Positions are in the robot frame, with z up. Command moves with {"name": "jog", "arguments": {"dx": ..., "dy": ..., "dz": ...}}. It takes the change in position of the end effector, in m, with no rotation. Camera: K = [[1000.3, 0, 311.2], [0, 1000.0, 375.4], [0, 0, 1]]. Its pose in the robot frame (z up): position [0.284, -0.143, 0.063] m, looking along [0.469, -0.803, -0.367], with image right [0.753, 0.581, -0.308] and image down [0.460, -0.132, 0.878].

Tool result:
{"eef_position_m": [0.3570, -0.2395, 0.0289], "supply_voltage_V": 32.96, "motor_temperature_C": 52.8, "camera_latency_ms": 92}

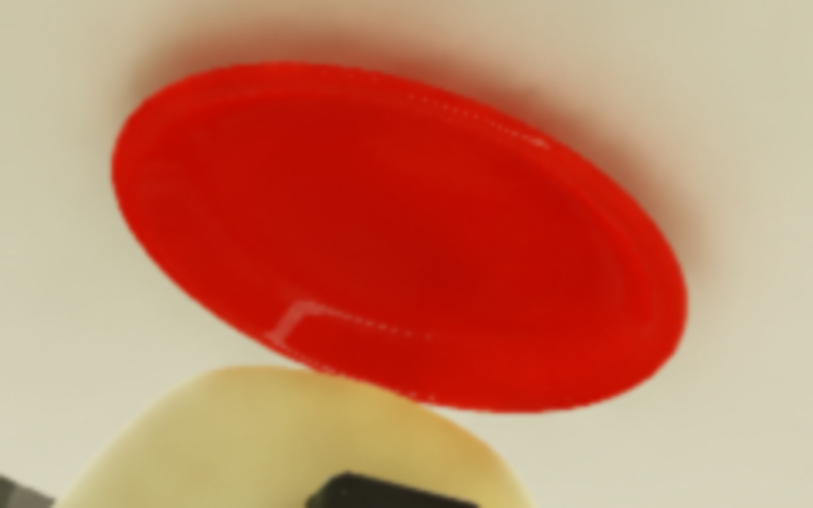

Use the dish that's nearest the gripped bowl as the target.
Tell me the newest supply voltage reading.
32.96 V
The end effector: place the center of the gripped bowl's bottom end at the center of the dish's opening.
{"name": "jog", "arguments": {"dx": -0.0062, "dy": 0.0003, "dz": -0.0228}}
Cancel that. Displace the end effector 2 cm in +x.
{"name": "jog", "arguments": {"dx": 0.0200, "dy": 0.0000, "dz": 0.0000}}
